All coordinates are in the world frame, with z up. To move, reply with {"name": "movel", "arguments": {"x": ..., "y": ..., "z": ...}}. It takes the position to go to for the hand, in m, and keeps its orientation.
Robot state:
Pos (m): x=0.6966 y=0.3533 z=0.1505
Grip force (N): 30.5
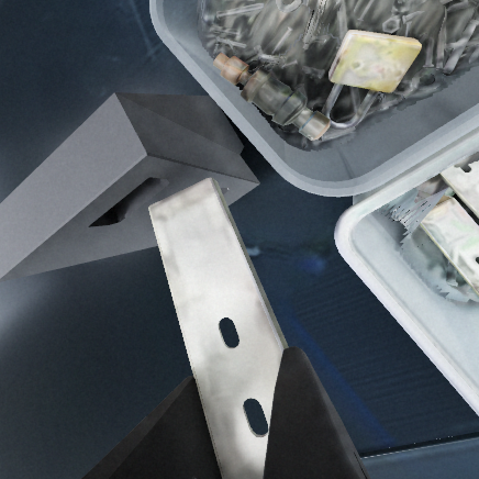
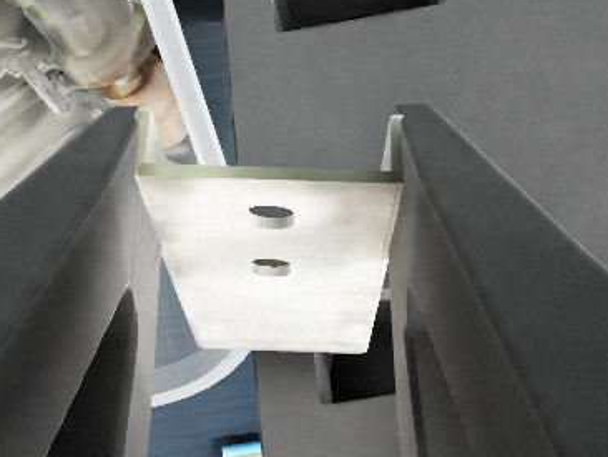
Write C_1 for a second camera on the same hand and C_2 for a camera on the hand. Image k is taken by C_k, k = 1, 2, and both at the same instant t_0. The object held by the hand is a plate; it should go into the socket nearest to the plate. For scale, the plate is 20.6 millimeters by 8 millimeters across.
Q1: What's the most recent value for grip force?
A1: 30.5 N
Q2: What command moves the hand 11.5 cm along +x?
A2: {"name": "movel", "arguments": {"x": 0.8116, "y": 0.3533, "z": 0.1505}}
